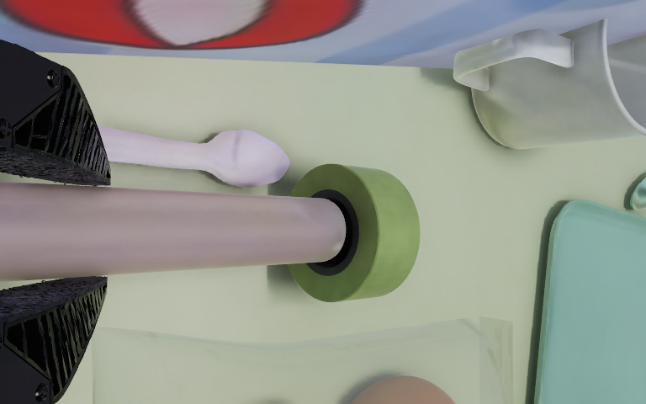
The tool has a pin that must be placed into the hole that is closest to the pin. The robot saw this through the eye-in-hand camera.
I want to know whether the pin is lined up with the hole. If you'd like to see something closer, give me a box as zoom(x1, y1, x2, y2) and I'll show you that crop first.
zoom(60, 30, 430, 400)
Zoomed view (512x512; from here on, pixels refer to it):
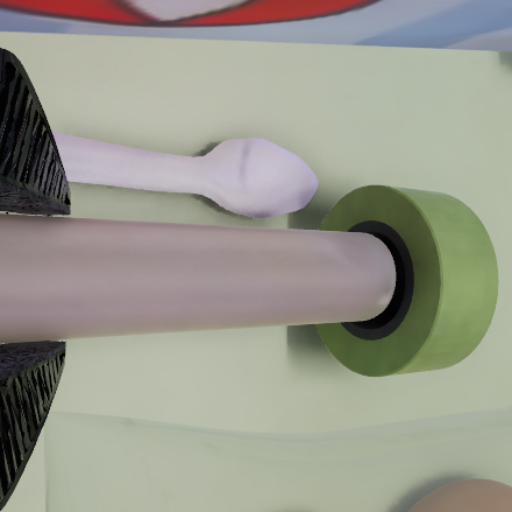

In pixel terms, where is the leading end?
x=366, y=276

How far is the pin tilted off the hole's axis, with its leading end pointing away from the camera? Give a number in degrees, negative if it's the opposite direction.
1

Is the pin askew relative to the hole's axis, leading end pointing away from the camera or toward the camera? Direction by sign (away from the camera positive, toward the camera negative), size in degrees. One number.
1

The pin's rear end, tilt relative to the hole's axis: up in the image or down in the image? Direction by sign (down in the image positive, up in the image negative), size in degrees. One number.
0

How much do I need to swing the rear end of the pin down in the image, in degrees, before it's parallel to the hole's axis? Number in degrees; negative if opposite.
0

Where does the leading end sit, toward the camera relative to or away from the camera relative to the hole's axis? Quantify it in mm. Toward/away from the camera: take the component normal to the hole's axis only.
toward, 6.5 mm

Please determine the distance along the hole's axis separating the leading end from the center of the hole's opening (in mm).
7.6 mm

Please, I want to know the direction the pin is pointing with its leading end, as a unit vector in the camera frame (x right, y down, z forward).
[0.70, 0.03, 0.72]

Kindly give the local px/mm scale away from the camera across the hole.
2.0

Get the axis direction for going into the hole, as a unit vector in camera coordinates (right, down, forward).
[0.71, 0.04, 0.70]

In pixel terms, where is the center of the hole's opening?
x=368, y=280
